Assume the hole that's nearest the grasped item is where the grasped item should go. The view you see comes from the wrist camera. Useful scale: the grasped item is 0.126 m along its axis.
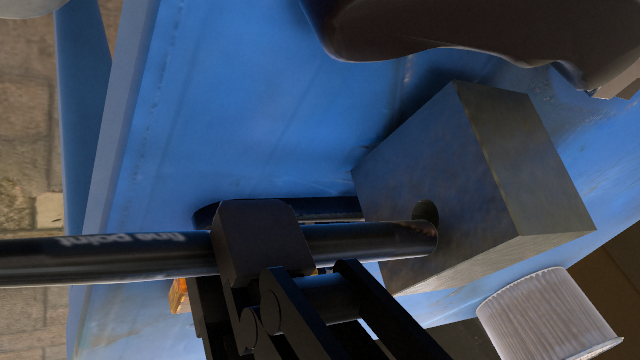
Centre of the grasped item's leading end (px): (427, 237)
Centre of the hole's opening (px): (424, 218)
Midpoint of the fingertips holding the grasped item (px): (230, 222)
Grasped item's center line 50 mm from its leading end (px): (283, 245)
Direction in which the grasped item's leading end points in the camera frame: [0.84, 0.03, 0.55]
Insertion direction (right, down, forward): [0.84, 0.02, 0.55]
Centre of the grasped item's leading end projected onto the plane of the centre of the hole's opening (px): (432, 237)
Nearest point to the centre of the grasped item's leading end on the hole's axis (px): (419, 218)
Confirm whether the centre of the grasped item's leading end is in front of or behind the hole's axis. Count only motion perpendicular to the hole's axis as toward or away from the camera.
In front
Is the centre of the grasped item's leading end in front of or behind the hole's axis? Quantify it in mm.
In front, 2.9 mm
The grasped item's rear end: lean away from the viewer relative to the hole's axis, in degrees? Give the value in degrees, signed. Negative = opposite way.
0
